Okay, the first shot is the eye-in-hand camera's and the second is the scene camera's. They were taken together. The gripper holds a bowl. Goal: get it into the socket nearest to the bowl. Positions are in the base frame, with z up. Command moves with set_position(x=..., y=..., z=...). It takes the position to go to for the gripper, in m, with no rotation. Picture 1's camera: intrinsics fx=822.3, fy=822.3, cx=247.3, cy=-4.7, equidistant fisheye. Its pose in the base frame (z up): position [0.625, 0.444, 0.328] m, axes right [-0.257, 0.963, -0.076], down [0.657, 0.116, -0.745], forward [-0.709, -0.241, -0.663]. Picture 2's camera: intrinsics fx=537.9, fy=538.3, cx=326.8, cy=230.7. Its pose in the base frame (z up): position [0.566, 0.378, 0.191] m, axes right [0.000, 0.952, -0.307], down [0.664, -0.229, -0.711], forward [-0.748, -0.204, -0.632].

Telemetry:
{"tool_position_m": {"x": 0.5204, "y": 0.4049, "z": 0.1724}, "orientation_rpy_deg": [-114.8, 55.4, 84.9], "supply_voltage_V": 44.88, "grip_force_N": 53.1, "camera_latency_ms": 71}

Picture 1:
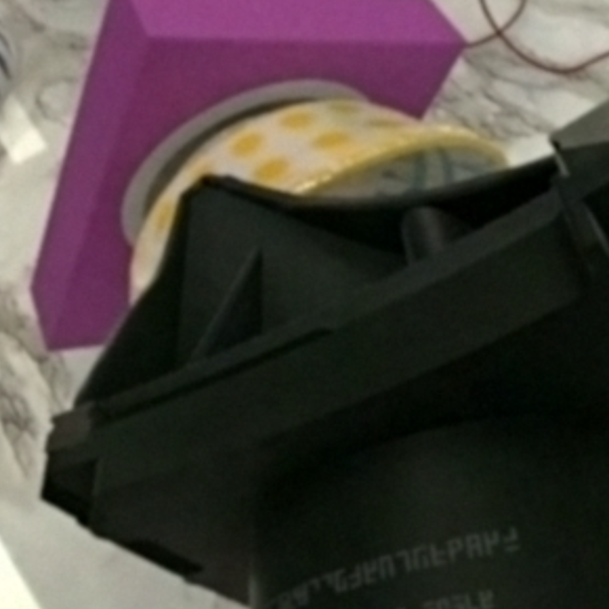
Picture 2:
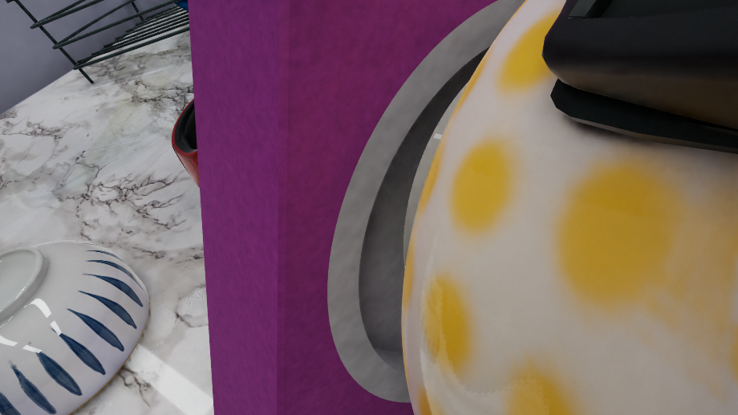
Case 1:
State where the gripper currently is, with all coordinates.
{"x": 0.5204, "y": 0.4049, "z": 0.1724}
